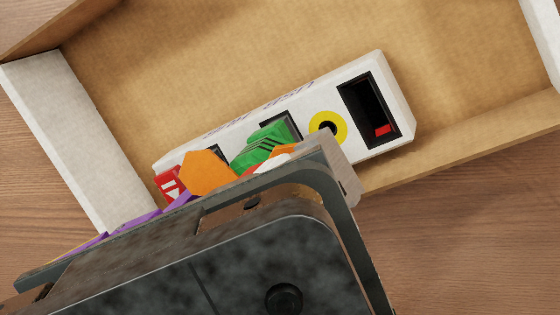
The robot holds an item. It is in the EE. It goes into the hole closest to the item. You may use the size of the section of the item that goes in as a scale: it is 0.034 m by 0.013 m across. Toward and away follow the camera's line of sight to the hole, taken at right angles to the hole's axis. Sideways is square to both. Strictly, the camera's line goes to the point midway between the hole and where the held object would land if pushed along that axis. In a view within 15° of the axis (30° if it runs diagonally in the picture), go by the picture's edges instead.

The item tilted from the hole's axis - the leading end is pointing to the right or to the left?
Right
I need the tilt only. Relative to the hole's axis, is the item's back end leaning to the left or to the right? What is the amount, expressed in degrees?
Left, 8 deg
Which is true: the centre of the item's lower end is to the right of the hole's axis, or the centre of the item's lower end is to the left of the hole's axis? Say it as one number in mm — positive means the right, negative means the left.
-4
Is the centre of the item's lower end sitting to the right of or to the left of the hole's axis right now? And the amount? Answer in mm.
Left, 4 mm
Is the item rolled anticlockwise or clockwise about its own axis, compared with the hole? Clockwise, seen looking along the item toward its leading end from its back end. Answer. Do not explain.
Anticlockwise
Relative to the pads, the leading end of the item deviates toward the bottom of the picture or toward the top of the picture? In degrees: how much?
0 deg
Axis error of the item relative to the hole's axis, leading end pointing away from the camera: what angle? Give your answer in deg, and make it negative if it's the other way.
-11
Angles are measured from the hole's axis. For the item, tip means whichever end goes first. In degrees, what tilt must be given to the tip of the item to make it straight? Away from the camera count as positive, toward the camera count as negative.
+11°
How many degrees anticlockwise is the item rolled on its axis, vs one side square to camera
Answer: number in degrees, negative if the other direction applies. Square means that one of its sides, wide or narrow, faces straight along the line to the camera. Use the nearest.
-25
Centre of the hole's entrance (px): (369, 111)
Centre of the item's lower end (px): (337, 161)
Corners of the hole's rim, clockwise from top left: (340, 88), (368, 74), (398, 134), (370, 146)
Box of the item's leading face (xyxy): [307, 124, 366, 196]
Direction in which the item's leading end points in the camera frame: [0.47, -0.46, 0.75]
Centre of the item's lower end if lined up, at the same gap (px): (344, 165)
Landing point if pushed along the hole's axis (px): (363, 108)
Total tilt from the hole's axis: 14 deg
